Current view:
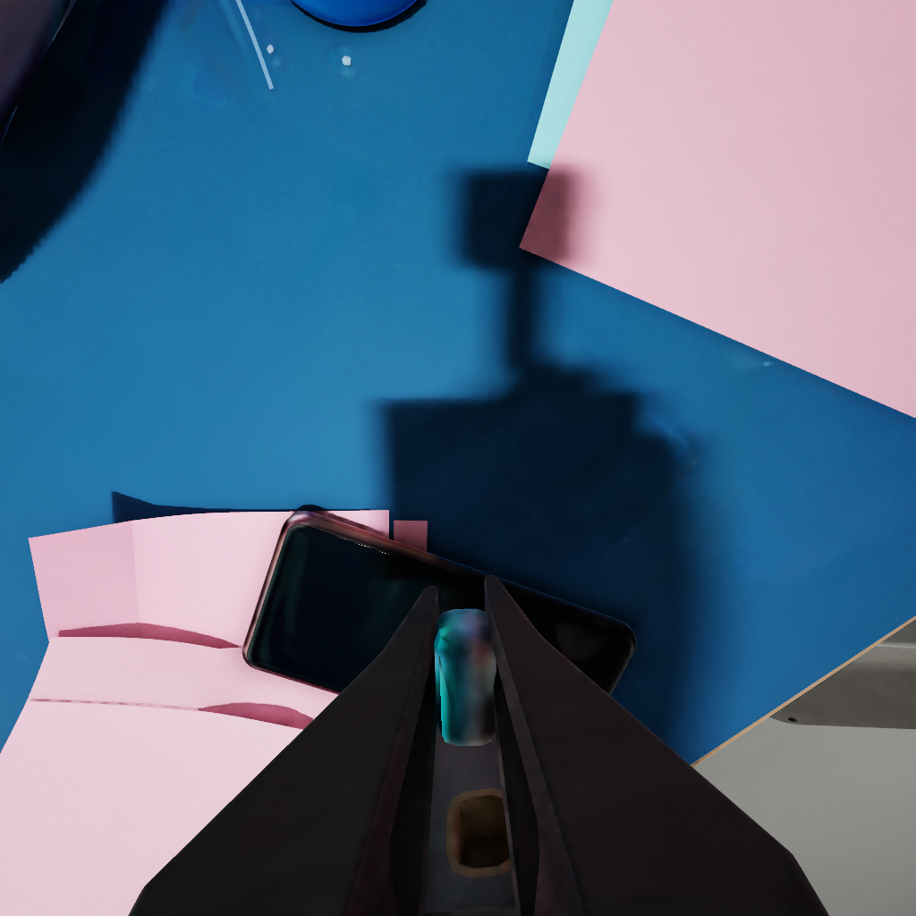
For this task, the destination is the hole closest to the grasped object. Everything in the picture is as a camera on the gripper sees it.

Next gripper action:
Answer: Swing the grasped object's back end 6° left and 7° towards the camera, pivoting on its leading end. Then guide it straight in.
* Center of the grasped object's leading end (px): [467, 728]
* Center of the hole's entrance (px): [481, 828]
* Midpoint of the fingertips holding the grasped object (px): [461, 598]
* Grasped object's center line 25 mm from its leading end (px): [465, 631]
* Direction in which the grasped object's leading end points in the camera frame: [0.03, 1.00, 0.08]
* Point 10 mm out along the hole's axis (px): [477, 799]
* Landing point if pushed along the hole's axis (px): [482, 829]
